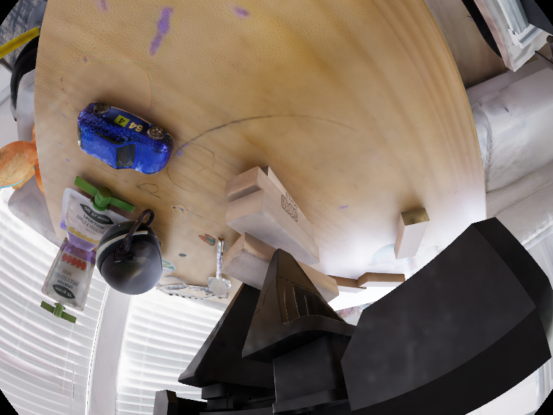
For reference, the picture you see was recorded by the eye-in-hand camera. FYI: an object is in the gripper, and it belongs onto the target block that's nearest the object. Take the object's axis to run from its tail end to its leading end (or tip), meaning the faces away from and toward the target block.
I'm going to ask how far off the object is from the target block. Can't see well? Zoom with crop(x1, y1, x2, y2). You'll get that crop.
crop(180, 160, 350, 330)
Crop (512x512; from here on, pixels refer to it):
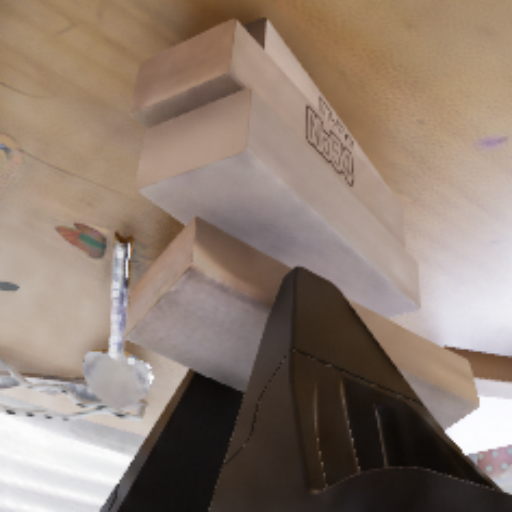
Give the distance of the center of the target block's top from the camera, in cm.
14.5 cm
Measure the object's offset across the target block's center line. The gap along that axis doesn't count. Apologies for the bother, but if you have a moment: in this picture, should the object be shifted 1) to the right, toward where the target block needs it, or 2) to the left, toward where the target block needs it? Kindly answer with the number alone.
2
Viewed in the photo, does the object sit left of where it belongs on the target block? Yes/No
No
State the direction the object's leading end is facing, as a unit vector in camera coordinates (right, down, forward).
[-0.04, -0.54, 0.84]
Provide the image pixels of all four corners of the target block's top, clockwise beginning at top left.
[130, 189], [246, 148], [423, 311], [330, 330]
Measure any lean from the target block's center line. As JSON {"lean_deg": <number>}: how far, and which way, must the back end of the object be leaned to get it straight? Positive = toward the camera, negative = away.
{"lean_deg": -20}
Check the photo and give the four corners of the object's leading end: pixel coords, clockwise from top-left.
[196, 212], [468, 358], [397, 410], [131, 287]
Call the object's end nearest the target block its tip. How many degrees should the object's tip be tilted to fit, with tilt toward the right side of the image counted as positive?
4°
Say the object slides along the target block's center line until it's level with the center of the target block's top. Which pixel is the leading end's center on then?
[313, 283]
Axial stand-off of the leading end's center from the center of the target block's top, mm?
11.1 mm
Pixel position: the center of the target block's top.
[298, 261]
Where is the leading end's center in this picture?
[312, 329]
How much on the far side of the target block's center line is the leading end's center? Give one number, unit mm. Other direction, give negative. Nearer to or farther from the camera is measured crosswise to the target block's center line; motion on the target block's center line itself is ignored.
10.4
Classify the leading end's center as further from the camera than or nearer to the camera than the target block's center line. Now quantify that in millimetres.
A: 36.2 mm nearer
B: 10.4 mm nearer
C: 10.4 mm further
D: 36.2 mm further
C
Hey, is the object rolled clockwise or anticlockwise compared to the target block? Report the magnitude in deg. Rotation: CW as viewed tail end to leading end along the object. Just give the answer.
Anticlockwise, 20°
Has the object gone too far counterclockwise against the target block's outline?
Yes
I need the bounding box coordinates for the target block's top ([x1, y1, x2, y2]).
[130, 148, 423, 330]
